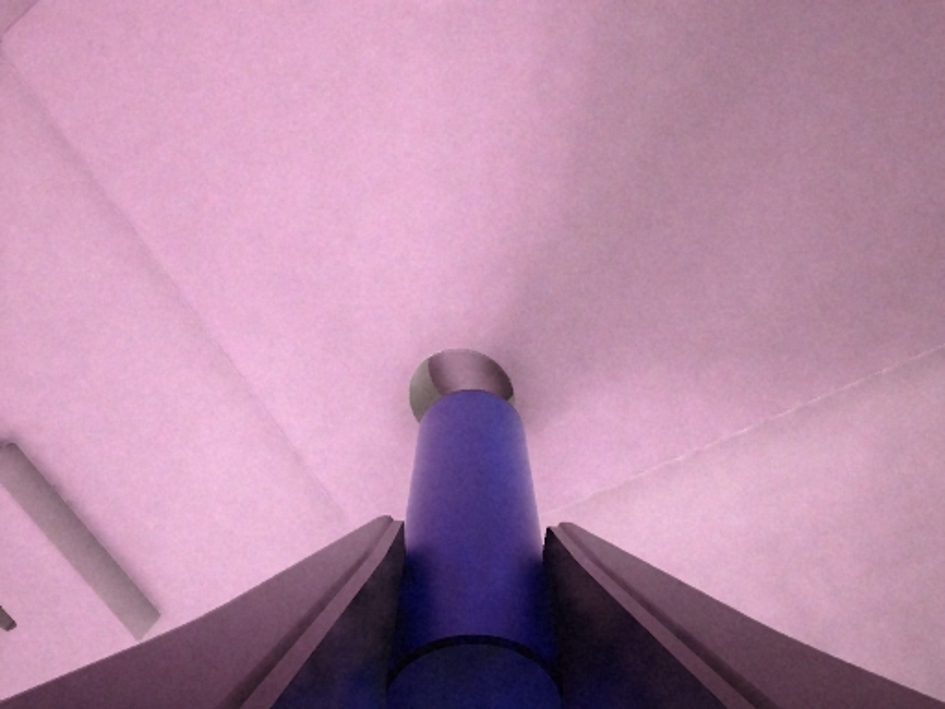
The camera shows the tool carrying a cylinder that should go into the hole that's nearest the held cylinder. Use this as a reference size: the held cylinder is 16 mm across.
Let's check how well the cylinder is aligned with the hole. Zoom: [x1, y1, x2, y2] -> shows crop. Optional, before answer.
[190, 239, 660, 709]
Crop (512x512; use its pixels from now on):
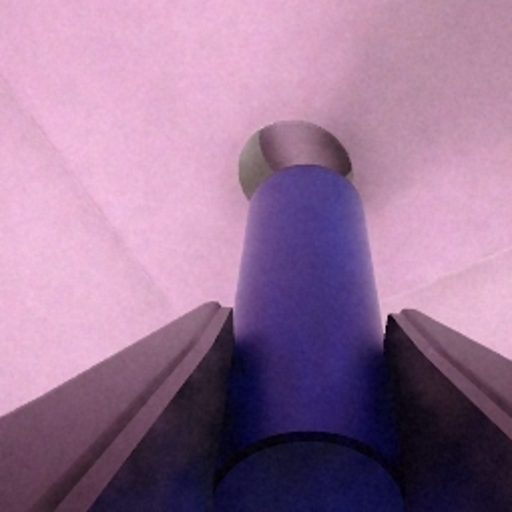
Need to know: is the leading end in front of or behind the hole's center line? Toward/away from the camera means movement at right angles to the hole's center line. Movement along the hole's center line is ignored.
behind
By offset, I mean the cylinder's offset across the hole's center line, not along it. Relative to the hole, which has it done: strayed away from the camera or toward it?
away
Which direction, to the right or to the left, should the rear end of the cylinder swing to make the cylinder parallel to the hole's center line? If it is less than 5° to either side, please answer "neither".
left
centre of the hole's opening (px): (294, 175)
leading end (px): (306, 215)
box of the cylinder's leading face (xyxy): [248, 162, 364, 265]
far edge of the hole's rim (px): (276, 222)
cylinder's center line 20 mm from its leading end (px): (306, 299)
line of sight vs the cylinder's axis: 28°
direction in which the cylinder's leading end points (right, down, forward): [-0.01, -0.36, 0.93]
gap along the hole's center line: 7.4 mm
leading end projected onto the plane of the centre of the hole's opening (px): (314, 191)
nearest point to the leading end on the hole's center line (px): (285, 197)
